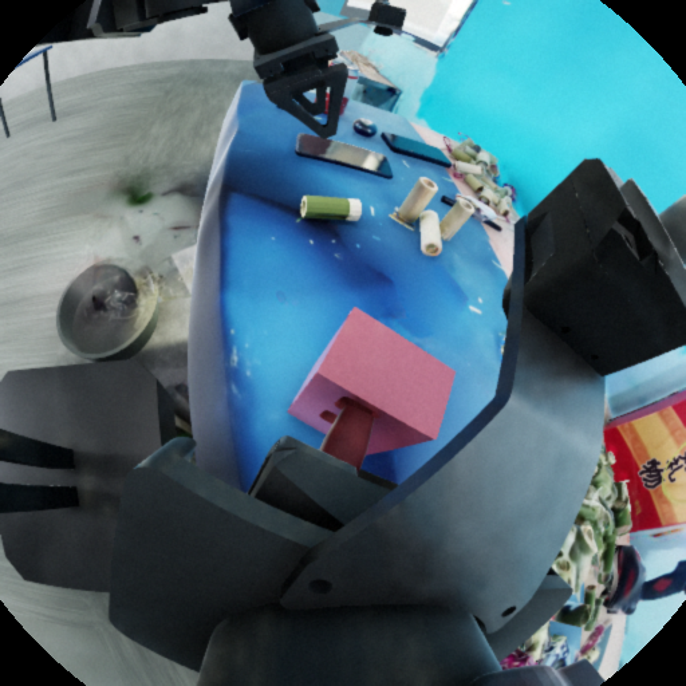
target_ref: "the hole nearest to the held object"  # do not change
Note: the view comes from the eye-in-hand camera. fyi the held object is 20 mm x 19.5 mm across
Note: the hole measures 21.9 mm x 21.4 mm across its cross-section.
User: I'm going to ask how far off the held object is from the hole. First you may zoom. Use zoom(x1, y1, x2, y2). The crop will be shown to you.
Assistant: zoom(310, 370, 450, 510)
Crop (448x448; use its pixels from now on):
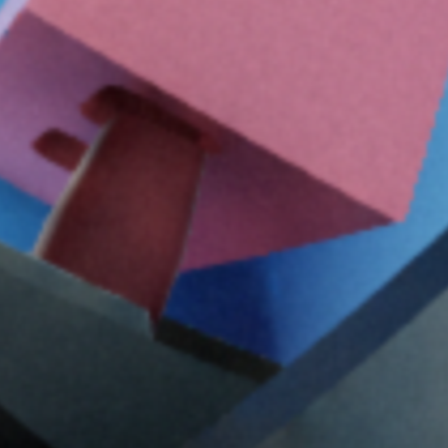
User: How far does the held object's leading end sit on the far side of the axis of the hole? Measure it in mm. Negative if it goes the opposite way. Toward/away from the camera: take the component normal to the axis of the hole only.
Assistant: -3
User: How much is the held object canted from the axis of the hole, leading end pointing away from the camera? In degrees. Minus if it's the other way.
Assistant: 0
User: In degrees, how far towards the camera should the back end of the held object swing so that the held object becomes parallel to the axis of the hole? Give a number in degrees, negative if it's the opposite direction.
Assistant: 0
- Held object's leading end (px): (152, 143)
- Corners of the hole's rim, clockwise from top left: (72, 111), (113, 79), (231, 146), (177, 171)
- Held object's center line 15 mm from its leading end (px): (118, 226)
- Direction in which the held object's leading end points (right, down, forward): [0.37, -0.77, 0.53]
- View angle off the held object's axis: 70°
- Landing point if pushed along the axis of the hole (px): (159, 127)
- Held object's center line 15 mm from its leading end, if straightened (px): (114, 224)
